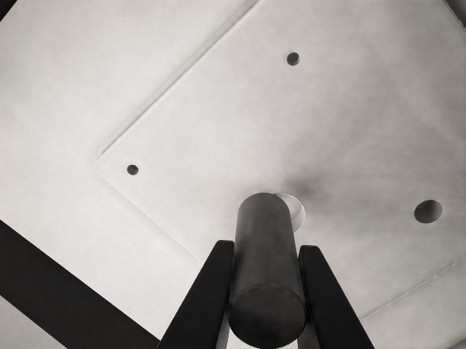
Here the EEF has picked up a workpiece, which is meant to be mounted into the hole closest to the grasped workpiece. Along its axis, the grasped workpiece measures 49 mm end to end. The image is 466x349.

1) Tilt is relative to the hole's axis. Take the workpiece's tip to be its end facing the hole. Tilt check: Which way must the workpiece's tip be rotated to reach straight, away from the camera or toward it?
The tip must be rotated 7° toward the camera.
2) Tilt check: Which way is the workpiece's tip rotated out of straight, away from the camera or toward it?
The tip is rotated 7° away from the camera.
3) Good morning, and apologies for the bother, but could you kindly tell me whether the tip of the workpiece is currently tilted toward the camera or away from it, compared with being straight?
Away
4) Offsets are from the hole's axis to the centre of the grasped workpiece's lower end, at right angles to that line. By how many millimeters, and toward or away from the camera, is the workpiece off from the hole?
8 mm toward the camera.
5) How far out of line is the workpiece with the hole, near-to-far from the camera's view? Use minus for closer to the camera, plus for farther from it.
-8 mm
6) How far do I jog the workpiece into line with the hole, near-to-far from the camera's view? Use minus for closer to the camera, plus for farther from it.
+8 mm
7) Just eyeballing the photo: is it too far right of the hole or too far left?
It's too far left.
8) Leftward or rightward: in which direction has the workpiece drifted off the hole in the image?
Leftward
